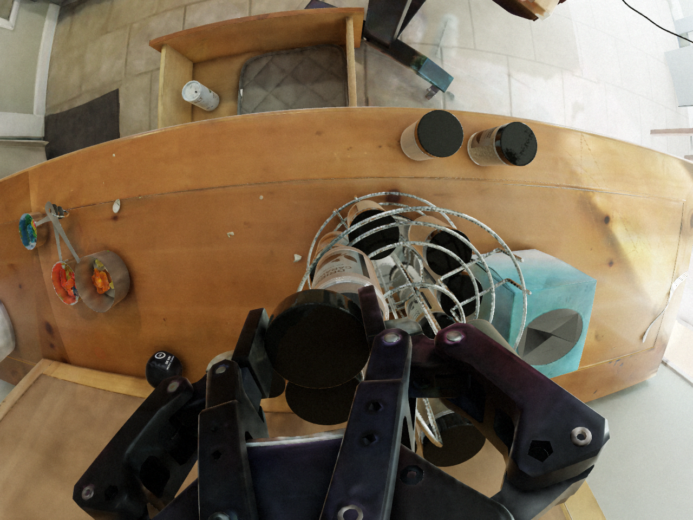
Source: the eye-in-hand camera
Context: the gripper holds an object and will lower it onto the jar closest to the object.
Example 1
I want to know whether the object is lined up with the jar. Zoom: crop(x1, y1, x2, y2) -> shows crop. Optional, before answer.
crop(190, 220, 430, 460)
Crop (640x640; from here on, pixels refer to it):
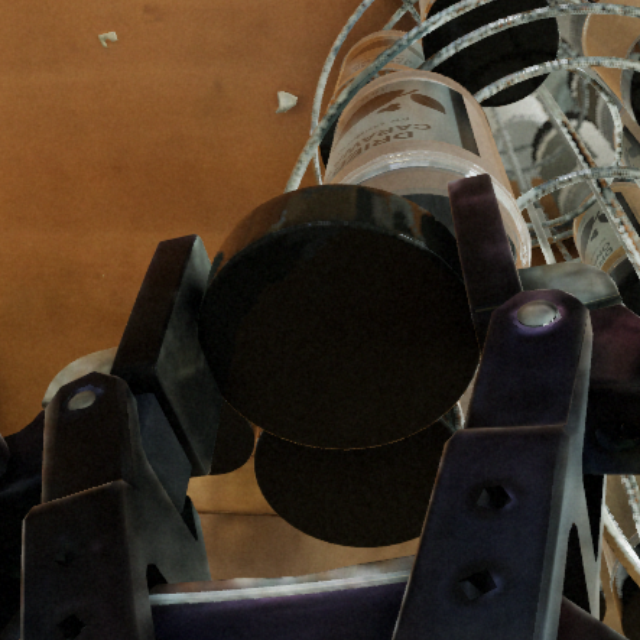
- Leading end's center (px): (341, 302)
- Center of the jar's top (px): (420, 291)
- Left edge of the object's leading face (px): (208, 297)
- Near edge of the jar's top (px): (427, 187)
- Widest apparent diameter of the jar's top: 222 px
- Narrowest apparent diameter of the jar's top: 195 px
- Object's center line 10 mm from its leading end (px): (339, 338)
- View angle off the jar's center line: 28°
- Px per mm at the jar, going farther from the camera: 4.9
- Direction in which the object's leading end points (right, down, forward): [-0.06, -0.36, 0.93]
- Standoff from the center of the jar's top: 12.6 mm
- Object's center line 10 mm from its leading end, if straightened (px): (336, 333)
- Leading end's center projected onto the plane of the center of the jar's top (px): (346, 269)
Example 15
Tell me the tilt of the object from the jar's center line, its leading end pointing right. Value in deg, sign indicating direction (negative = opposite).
-3
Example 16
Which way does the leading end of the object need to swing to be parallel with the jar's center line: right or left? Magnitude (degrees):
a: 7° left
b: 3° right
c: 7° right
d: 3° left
b
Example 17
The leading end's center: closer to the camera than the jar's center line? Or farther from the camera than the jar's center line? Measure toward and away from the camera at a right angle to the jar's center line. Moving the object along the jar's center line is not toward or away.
Closer
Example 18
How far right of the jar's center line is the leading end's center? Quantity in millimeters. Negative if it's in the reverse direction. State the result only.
-13.5
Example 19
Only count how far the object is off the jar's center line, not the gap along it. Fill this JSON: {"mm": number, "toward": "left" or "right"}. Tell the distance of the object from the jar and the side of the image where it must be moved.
{"mm": 13.5, "toward": "right"}
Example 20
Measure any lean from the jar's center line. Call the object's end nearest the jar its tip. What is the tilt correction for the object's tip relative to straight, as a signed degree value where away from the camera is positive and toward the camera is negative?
+5°
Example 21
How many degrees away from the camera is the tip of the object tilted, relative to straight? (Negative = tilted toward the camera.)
-5°
